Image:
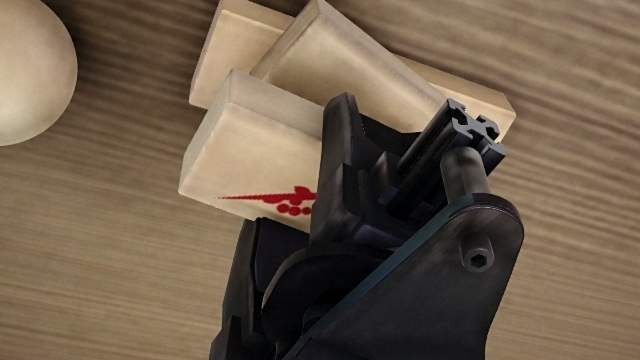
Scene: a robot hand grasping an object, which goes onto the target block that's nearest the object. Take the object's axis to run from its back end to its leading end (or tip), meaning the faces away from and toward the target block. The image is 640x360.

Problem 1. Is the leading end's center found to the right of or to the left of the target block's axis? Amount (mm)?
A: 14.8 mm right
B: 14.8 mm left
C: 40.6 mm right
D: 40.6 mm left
B
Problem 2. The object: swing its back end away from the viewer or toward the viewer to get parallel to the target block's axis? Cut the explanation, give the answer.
Toward
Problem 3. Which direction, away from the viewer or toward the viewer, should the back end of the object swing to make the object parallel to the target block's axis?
Toward
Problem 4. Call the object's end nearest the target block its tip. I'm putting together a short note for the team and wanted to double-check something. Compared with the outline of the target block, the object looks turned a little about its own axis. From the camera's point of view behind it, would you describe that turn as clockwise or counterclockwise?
Counterclockwise
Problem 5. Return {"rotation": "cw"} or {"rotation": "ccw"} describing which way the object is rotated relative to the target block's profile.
{"rotation": "ccw"}
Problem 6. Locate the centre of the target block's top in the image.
[370, 122]
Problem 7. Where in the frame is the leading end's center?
[319, 159]
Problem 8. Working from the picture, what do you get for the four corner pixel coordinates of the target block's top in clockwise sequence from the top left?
[319, 12], [487, 144], [412, 214], [245, 99]
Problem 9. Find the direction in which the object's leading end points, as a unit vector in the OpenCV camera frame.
[-0.04, -0.64, 0.77]
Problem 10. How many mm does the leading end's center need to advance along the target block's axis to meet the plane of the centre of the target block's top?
13.5 mm
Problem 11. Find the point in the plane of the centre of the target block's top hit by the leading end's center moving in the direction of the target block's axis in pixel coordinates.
[315, 132]
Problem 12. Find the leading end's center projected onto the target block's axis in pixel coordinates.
[377, 148]
